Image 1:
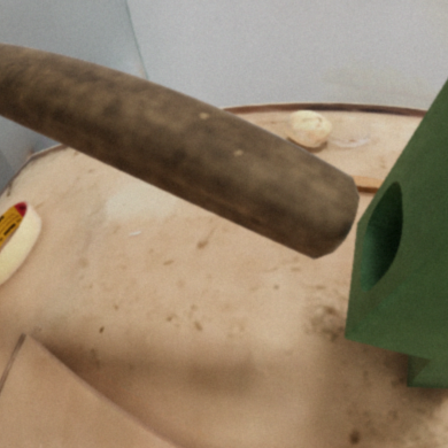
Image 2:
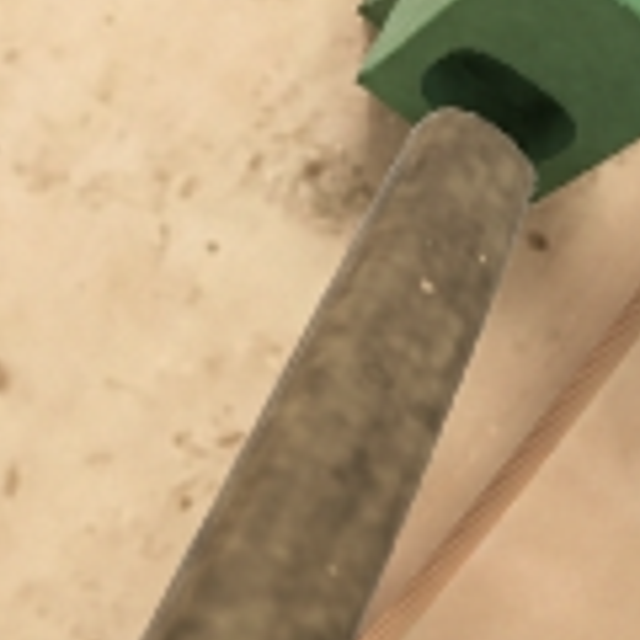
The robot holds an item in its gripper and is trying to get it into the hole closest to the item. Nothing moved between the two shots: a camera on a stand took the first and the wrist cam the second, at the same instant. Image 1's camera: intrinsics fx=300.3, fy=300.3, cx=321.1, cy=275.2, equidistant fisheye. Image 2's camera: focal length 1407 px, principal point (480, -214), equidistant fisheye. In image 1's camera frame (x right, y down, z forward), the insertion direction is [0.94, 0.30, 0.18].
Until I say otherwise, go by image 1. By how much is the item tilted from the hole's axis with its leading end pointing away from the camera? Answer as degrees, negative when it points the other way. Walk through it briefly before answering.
If it were straight, the item would be seen about 79° from end-on
It's seen about 75° from end-on
Its back end leans 79 - 75 = 4° toward the camera, so its leading end points away from the camera
Answer: 4
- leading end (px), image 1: (344, 222)
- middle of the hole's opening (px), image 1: (380, 234)
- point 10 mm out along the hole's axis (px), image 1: (345, 221)
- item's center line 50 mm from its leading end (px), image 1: (170, 138)
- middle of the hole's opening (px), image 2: (497, 108)
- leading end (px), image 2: (477, 148)
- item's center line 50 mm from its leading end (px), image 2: (388, 345)
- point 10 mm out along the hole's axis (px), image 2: (479, 147)
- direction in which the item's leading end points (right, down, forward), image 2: [0.28, -0.44, 0.86]
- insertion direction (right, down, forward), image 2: [0.33, -0.56, 0.76]
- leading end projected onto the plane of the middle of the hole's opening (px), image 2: (495, 109)
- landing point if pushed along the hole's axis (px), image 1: (379, 235)
